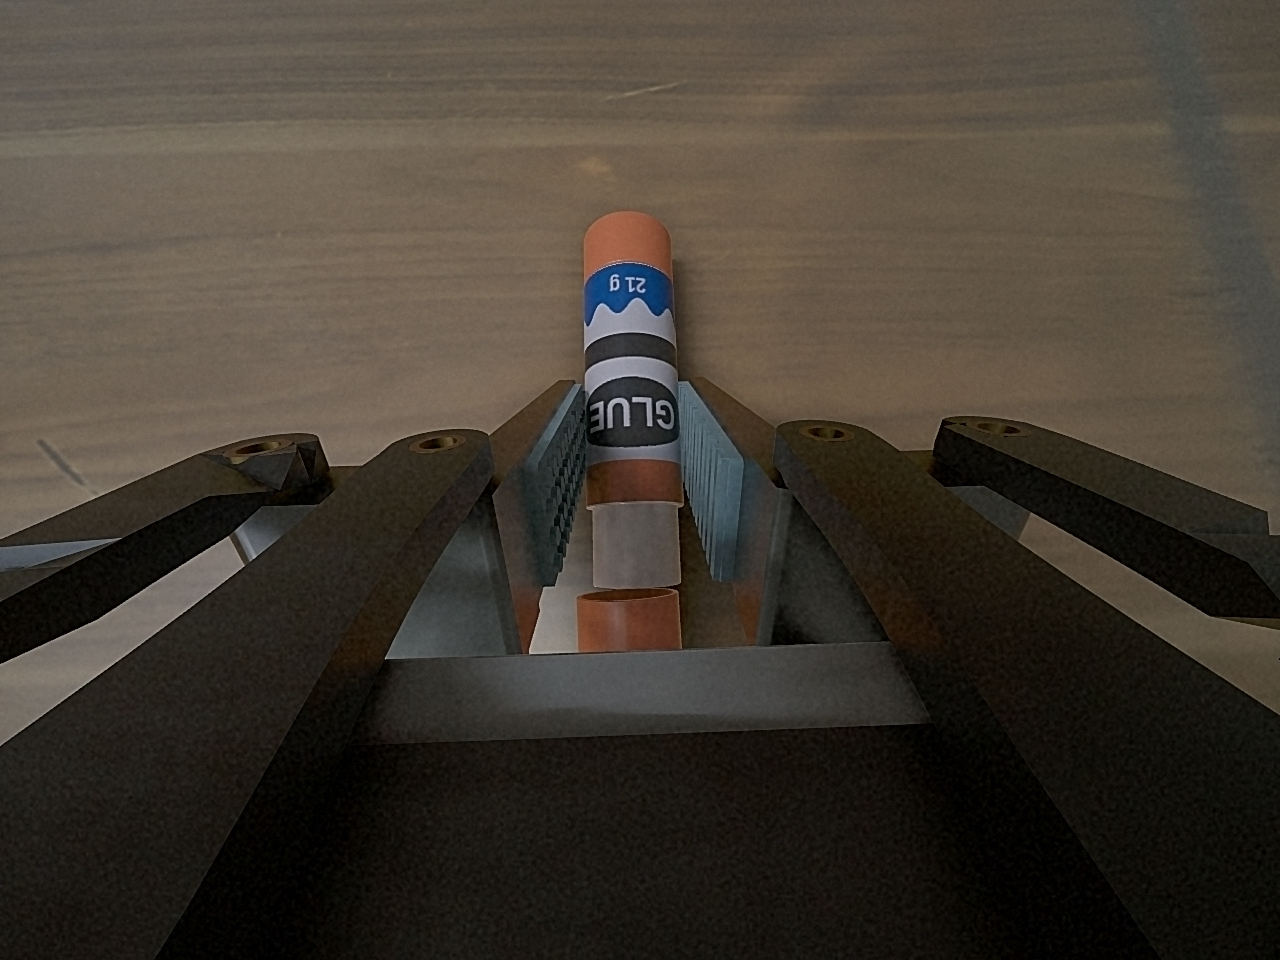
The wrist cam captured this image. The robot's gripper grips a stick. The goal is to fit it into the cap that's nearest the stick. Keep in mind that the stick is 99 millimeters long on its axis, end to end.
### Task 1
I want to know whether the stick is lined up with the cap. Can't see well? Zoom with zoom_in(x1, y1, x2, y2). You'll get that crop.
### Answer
zoom_in(380, 240, 810, 670)
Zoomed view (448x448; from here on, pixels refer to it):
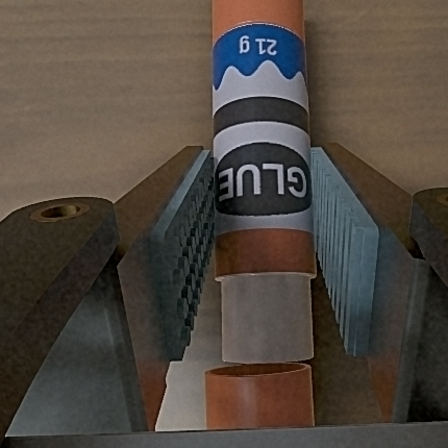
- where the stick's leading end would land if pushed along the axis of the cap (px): (268, 367)
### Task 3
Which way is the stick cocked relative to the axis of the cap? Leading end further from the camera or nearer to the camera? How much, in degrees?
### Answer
1° further
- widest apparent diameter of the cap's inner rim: 95 px
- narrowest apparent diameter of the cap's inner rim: 11 px
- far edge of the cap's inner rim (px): (258, 363)
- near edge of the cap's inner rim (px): (257, 374)
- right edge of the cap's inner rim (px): (305, 365)
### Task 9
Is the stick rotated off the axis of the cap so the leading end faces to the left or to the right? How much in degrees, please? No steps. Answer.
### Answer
1° left
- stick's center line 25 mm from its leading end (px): (265, 259)
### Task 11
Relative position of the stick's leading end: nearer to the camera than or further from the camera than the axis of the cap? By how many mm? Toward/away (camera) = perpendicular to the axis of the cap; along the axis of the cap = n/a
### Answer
2 mm further
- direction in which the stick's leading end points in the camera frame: [0.03, 0.99, -0.15]
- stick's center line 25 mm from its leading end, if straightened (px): (262, 259)
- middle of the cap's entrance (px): (257, 368)
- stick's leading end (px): (268, 357)
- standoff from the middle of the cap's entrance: 2 mm
